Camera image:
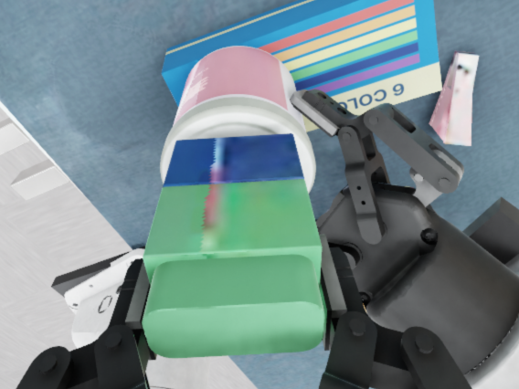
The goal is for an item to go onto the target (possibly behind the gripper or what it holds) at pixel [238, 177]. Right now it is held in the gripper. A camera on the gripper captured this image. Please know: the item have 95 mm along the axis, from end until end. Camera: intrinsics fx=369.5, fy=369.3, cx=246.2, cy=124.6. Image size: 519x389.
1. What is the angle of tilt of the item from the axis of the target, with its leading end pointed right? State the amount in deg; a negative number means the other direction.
-1
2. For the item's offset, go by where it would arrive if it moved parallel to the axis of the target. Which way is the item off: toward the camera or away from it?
Toward the camera, 9 mm.
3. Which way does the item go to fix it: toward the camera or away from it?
Away from the camera, 9 mm.
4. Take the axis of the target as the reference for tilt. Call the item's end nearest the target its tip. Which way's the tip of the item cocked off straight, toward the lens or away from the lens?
Away
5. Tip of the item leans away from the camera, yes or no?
Yes
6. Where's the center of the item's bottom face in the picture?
(238, 182)
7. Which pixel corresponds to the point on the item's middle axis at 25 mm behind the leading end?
(238, 214)
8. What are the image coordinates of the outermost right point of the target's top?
(315, 179)
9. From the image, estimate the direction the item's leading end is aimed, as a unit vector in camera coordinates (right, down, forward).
[-0.02, -0.49, 0.87]
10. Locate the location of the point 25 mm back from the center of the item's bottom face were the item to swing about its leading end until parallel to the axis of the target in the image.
(237, 216)
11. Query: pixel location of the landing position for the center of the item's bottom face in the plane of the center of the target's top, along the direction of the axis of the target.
(238, 165)
